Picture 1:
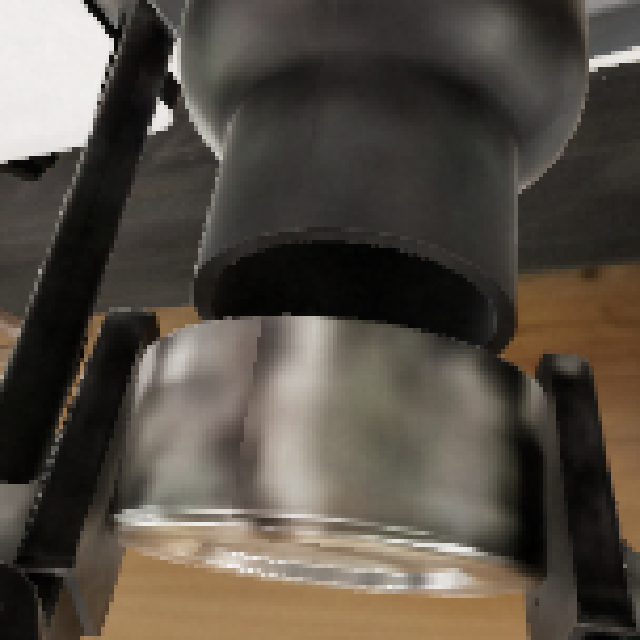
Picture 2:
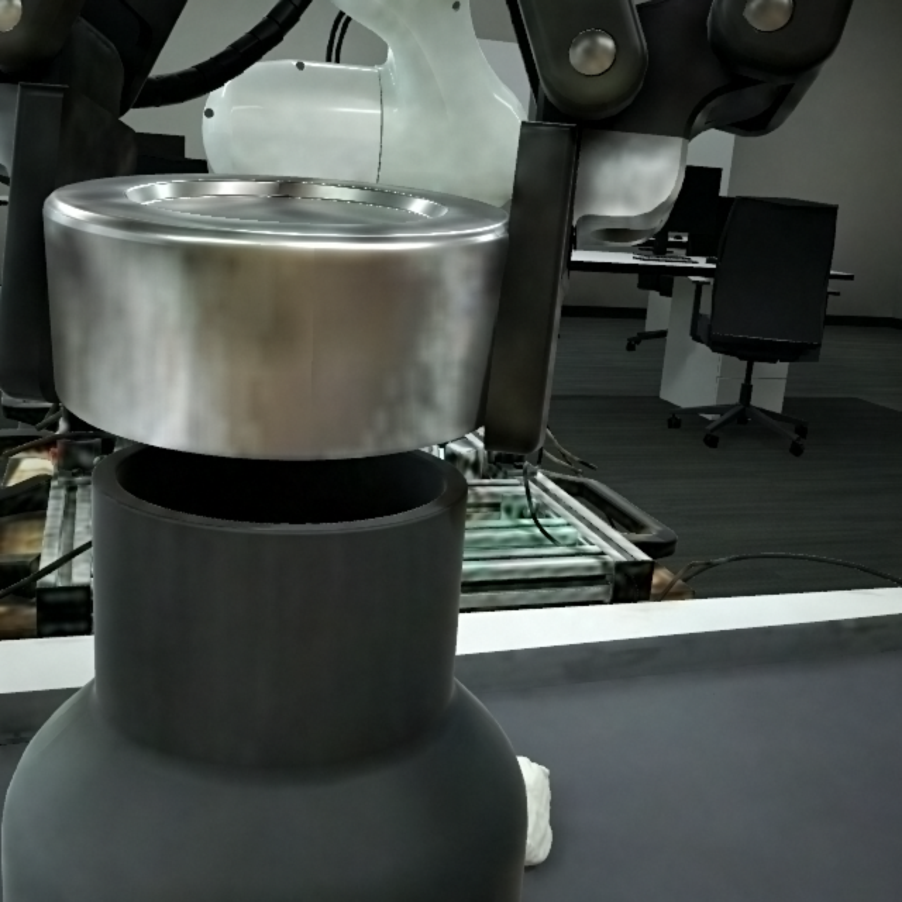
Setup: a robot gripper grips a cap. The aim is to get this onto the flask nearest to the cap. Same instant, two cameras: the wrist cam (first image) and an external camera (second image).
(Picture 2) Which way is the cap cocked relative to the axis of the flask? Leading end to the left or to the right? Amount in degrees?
1.0° right
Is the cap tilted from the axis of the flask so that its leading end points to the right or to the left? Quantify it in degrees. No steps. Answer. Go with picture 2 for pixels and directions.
1.0° right
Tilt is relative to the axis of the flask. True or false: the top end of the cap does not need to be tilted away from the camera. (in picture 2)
False
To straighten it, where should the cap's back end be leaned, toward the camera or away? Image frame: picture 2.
It should be leaned away from the camera.
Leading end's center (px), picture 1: [342, 391]
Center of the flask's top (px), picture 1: [351, 320]
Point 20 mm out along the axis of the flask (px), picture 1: [336, 450]
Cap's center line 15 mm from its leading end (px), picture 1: [331, 500]
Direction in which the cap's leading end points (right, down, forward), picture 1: [0.10, -0.89, 0.45]
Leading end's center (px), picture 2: [287, 384]
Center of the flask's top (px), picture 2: [285, 471]
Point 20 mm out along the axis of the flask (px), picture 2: [290, 318]
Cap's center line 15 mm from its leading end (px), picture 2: [289, 268]
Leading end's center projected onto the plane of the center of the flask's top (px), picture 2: [285, 470]
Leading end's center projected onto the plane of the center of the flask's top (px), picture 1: [350, 319]
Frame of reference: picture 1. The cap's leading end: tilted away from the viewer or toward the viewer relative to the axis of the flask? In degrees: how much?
5.6° toward
